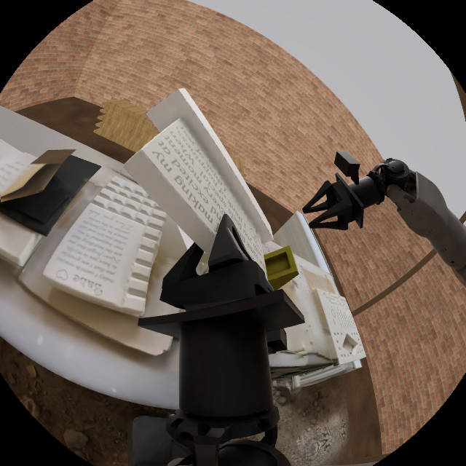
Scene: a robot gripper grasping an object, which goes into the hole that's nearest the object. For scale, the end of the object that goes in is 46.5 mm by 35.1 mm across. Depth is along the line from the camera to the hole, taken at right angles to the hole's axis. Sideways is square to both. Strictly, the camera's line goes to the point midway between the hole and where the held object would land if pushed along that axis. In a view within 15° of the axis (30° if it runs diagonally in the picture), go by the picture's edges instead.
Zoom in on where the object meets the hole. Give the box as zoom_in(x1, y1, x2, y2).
zoom_in(170, 160, 320, 310)
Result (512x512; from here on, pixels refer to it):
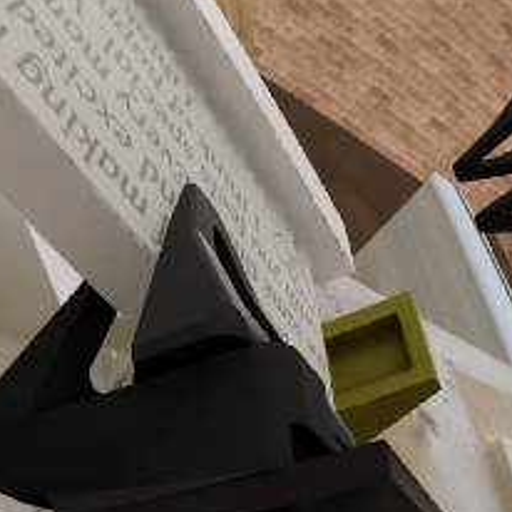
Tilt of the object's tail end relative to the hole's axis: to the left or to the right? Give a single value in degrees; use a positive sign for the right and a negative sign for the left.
2
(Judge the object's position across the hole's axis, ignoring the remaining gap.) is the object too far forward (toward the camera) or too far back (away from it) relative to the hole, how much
too far back, 10.9 mm
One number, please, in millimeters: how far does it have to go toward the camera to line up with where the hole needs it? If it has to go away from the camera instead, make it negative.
+10.9 mm
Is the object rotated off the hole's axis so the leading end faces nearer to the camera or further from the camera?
nearer
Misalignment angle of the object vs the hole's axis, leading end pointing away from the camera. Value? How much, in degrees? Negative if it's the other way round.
-3
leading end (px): (308, 263)
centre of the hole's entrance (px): (365, 354)
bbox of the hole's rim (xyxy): [320, 311, 413, 397]
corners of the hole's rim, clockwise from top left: (320, 341), (397, 311), (413, 368), (331, 397)
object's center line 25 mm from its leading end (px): (288, 233)
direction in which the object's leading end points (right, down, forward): [0.48, 0.62, 0.62]
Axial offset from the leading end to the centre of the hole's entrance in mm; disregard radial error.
Can't tell exactly at this size: about 72 to 113 mm. A closer look would settle it.
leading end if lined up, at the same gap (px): (311, 281)
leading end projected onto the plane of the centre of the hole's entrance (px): (361, 338)
